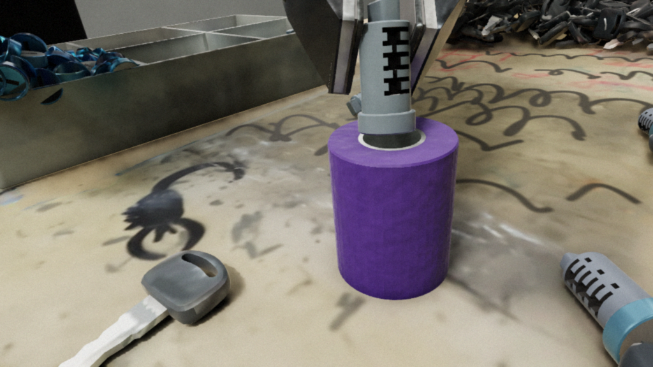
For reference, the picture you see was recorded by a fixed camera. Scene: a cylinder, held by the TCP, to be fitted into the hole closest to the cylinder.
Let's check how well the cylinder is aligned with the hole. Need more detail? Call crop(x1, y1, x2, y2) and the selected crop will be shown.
crop(240, 0, 520, 280)
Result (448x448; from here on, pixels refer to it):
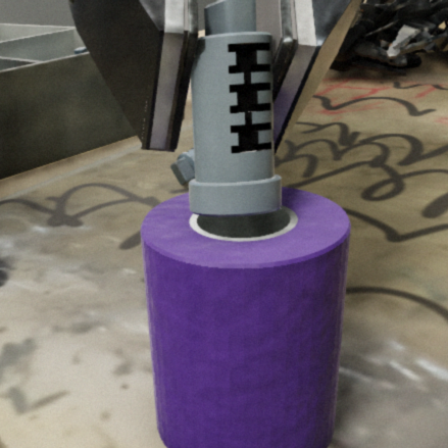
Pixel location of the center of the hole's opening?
(242, 219)
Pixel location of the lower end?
(235, 209)
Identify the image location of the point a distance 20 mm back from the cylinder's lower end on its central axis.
(231, 79)
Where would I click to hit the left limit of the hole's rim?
(196, 220)
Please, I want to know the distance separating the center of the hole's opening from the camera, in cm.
11.0 cm
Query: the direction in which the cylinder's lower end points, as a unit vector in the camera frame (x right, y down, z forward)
[0.07, 0.96, 0.27]
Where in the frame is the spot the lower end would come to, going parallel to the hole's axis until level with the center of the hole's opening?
(235, 226)
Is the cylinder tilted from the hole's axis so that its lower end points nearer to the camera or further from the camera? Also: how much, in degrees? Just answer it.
nearer, 12.9°
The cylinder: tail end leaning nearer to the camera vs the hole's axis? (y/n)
no
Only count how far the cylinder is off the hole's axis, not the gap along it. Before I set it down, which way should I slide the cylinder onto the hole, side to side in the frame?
Right
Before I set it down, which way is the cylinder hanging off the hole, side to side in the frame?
Left
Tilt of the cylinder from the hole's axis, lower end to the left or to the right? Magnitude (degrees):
right, 1.3°
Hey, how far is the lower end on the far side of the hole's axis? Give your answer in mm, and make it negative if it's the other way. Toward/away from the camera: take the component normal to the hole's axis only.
-3.1
